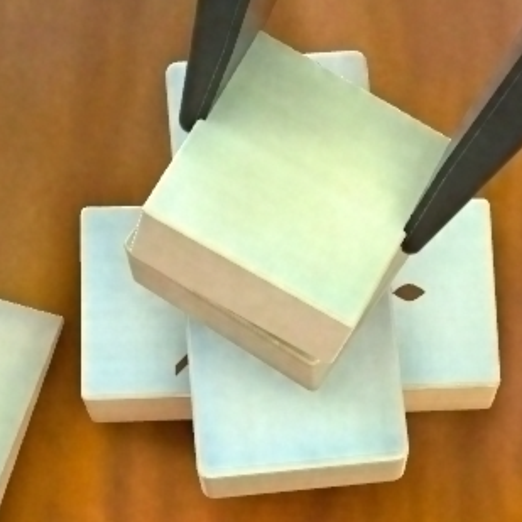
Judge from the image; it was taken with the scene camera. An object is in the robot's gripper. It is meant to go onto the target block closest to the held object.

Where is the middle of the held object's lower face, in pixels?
(283, 220)
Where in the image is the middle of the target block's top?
(281, 216)
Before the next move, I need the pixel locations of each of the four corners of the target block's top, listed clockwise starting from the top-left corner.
(247, 69), (439, 186), (317, 368), (118, 246)
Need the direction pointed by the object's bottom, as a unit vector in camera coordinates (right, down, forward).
[-0.31, 0.34, 0.89]
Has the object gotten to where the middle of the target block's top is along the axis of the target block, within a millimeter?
no
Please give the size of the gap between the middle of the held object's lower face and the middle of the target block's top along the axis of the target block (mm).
7
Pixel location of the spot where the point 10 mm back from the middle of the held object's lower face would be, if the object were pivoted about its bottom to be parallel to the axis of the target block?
(282, 193)
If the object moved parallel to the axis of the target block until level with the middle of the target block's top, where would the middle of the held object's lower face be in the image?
(283, 237)
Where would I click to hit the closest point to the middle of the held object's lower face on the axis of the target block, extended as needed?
(281, 198)
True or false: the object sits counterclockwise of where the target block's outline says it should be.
True.
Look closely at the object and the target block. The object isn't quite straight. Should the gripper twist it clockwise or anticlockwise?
clockwise
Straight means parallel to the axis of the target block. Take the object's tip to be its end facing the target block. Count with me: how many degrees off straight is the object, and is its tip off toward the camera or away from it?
4 degrees, toward the camera.
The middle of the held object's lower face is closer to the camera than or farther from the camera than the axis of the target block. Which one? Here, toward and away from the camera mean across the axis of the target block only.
closer
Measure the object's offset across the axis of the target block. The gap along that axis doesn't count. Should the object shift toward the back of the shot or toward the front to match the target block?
Toward the back
